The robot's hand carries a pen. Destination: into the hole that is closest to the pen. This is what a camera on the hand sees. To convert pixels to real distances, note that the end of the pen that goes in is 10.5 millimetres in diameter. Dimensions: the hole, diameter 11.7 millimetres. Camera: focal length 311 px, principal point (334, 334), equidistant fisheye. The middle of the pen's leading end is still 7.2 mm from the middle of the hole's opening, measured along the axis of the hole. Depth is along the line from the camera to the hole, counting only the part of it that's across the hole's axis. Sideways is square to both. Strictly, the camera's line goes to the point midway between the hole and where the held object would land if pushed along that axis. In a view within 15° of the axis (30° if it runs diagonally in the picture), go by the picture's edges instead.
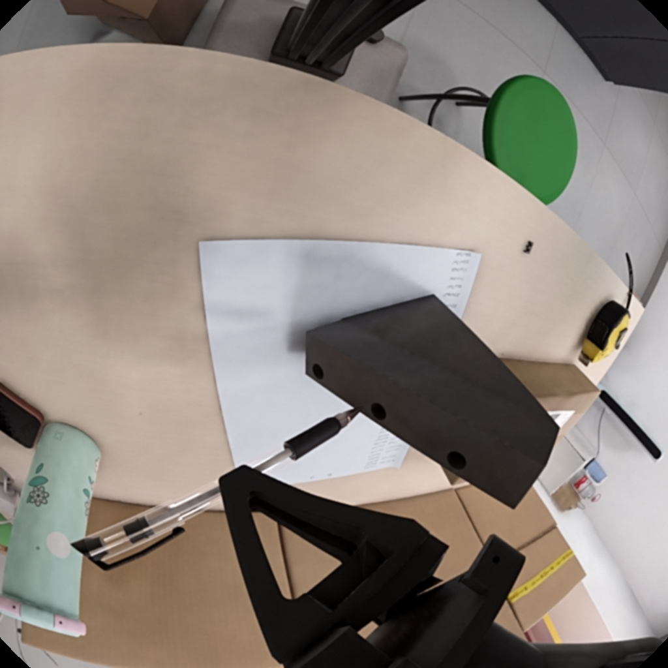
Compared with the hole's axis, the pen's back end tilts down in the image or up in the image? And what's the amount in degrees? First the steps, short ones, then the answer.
Leading end at (363, 406)
50 mm back along its center line: (294, 448)
If it were straight, that would be at (293, 447)
The difference has a component of 2.0 px down in the image
At about 2.04 px/mm, that's 2.0 / 2.04 = 1.0 mm
Its back end leans asin(1.0 / 50) = 1° that way, so its leading end points up in the image
Final answer: down, 1°
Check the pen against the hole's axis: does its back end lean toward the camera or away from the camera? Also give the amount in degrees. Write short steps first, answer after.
If it were straight, the pen would be seen about 52° from end-on
It's seen about 51° from end-on
Its back end leans 52 - 51 = 1° toward the camera, so its leading end points away from the camera
Final answer: toward, 1°
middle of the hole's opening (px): (378, 411)
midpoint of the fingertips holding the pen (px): (232, 478)
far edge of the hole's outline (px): (373, 414)
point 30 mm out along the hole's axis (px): (341, 435)
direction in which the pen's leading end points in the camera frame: [0.72, -0.28, 0.64]
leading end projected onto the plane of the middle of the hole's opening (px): (371, 401)
